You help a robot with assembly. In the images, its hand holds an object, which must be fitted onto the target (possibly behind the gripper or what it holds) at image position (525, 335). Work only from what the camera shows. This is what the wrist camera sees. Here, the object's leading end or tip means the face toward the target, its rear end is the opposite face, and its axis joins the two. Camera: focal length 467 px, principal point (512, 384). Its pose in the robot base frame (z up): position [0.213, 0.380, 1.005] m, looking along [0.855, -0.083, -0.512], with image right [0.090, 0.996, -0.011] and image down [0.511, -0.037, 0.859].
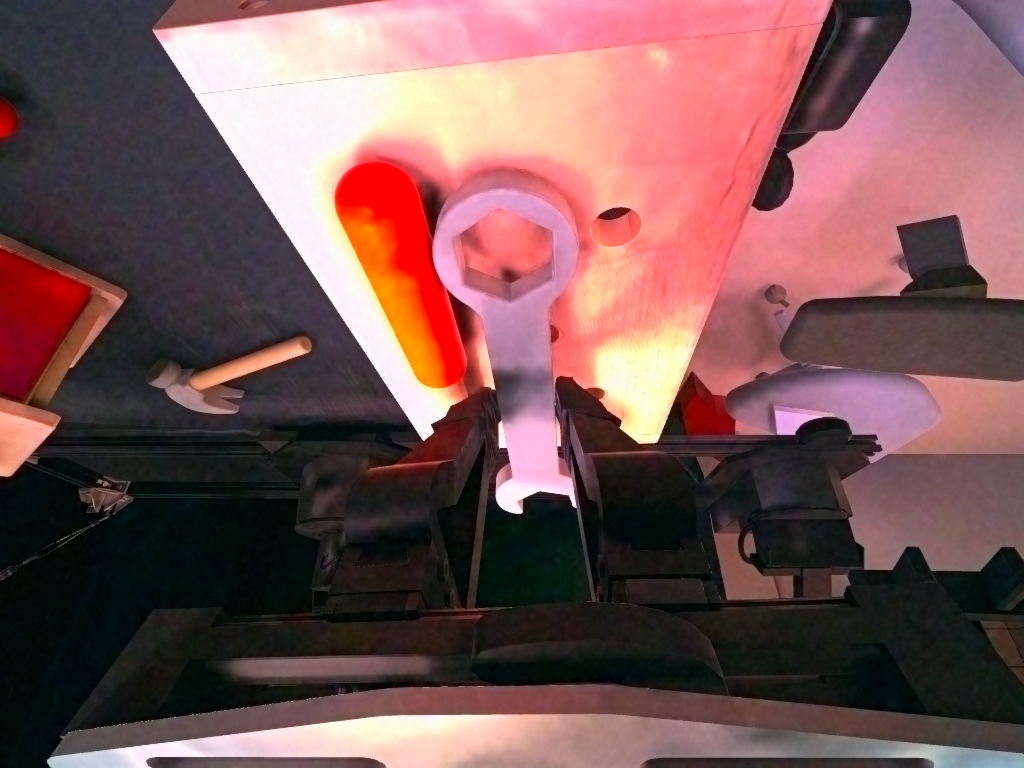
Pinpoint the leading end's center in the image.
(524, 390)

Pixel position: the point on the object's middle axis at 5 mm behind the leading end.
(524, 401)

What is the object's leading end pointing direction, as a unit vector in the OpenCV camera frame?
[0.01, -0.75, 0.66]

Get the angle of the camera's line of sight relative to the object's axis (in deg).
50°

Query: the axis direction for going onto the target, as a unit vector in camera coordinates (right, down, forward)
[0.01, -0.86, 0.51]

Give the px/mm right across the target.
2.7

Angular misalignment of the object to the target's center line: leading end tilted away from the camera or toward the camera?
away

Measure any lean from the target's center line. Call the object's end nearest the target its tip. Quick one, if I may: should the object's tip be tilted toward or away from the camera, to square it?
Toward

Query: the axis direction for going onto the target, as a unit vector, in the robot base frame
[0.00, 0.00, -1.00]

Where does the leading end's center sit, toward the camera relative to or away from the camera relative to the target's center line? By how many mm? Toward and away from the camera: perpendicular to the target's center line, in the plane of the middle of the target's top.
away, 11.4 mm

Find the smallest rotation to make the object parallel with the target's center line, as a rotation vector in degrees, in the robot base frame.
[1, 10, 0]

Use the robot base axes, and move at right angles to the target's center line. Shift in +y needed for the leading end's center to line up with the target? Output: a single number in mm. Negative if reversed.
+1.2
